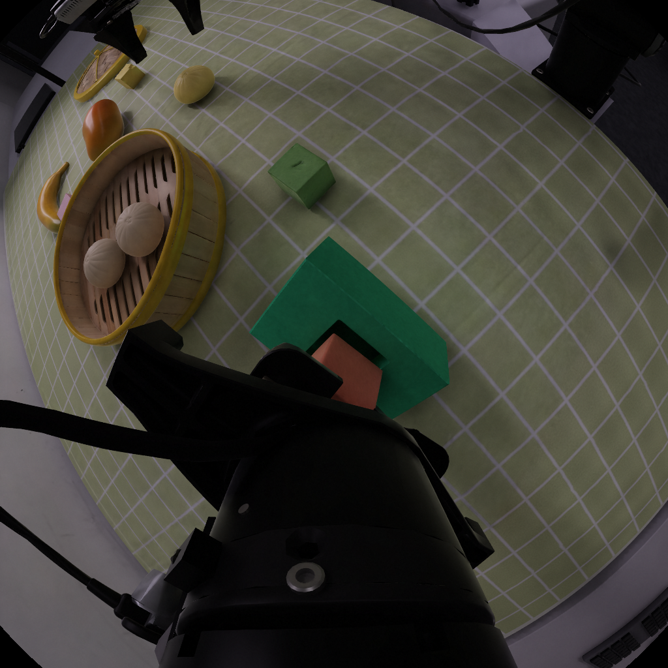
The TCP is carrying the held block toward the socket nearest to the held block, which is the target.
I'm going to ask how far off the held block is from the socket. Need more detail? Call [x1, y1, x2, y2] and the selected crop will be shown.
[250, 270, 410, 430]
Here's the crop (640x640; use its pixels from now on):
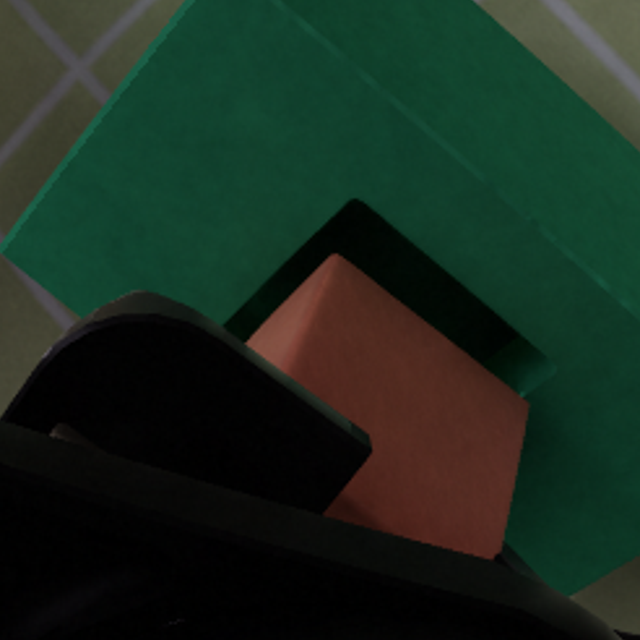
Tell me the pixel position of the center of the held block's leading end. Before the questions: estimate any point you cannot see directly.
(358, 400)
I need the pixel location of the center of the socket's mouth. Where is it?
(372, 359)
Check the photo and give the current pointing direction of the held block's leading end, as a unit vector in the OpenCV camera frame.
[0.25, -0.53, 0.81]
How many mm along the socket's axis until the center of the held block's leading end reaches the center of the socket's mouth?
1.1 mm
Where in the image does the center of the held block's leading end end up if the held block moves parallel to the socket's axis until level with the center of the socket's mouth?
(360, 395)
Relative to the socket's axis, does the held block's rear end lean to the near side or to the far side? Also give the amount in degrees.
0 degrees
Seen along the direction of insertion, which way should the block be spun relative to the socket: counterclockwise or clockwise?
It should be spun clockwise.
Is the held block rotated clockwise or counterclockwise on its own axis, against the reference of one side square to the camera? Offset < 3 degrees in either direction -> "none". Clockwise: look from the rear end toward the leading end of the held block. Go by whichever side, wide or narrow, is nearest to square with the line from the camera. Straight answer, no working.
Clockwise
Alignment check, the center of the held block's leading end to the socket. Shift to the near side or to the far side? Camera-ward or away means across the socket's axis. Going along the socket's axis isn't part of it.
Near side
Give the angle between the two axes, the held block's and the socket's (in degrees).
0
